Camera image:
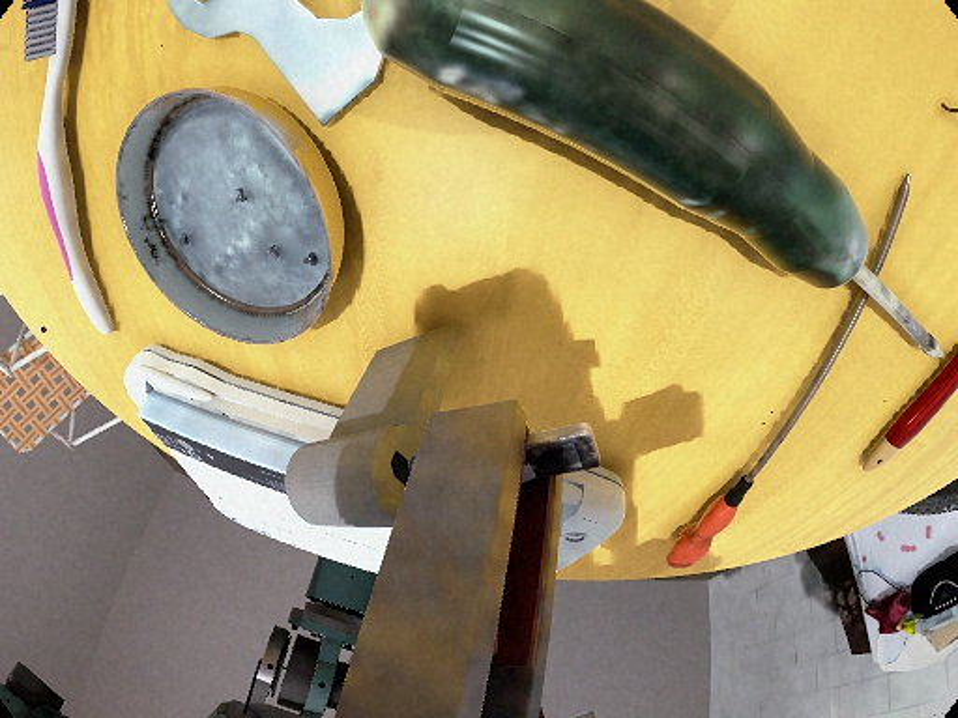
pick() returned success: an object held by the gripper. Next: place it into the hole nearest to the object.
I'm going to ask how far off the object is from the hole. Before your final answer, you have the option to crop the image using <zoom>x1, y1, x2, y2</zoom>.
<zoom>370, 350, 660, 640</zoom>
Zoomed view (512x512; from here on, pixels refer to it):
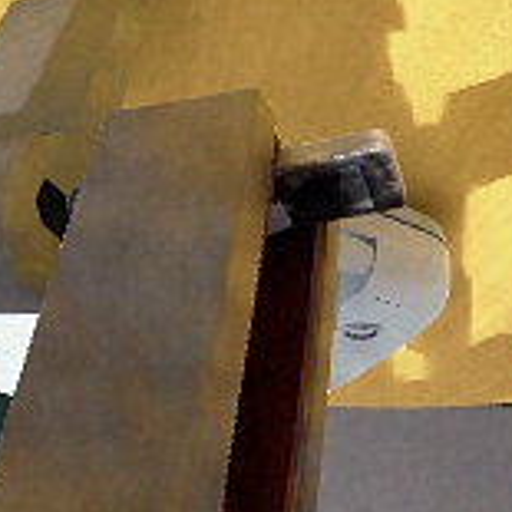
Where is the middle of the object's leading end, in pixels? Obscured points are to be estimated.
x=88, y=222
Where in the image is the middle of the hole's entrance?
x=68, y=222
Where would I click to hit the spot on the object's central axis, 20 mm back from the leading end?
x=241, y=199
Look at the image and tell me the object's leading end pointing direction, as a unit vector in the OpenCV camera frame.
[-0.90, 0.25, 0.37]
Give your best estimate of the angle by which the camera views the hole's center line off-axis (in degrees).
50
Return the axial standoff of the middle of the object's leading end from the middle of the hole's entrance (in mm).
6.7
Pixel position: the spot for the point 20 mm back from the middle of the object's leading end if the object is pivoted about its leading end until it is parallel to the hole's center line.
x=235, y=202
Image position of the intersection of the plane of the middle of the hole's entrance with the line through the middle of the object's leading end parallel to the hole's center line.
x=47, y=227
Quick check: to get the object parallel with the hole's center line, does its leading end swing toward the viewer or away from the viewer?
Away
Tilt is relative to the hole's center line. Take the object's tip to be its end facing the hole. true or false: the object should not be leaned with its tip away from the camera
false
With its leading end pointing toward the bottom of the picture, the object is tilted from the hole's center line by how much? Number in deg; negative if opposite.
0
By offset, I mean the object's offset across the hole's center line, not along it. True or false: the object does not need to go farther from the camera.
False
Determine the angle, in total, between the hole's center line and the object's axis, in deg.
5
